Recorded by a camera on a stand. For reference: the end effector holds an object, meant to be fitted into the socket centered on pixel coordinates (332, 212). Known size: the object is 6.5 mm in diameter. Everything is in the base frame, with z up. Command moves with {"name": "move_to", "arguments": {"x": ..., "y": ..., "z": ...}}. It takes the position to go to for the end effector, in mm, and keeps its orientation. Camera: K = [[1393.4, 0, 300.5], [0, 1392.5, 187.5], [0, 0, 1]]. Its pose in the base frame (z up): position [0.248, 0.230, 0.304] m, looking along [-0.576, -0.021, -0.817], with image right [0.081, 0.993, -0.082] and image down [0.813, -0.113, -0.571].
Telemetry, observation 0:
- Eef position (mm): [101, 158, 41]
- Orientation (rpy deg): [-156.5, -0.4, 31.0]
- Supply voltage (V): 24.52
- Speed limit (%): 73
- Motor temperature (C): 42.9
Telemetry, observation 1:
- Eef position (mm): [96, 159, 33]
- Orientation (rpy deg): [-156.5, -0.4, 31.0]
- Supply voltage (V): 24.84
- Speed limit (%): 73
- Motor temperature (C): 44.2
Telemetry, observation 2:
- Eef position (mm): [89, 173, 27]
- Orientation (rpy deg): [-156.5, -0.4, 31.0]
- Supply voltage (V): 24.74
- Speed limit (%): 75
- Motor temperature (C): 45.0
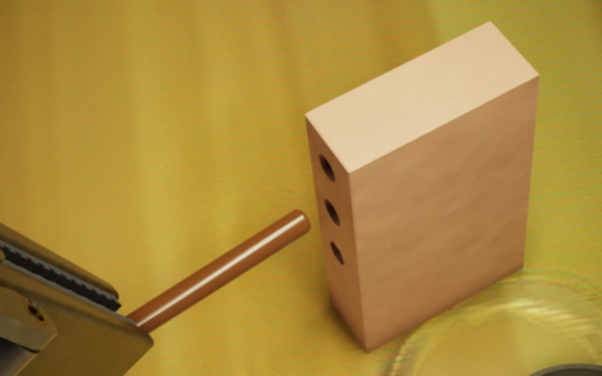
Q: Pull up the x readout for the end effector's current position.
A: 89
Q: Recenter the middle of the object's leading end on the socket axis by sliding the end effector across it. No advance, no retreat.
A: {"name": "move_to", "arguments": {"x": 87, "y": 172, "z": 21}}
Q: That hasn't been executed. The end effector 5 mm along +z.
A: {"name": "move_to", "arguments": {"x": 89, "y": 173, "z": 32}}
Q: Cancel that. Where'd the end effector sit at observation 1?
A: [96, 159, 33]
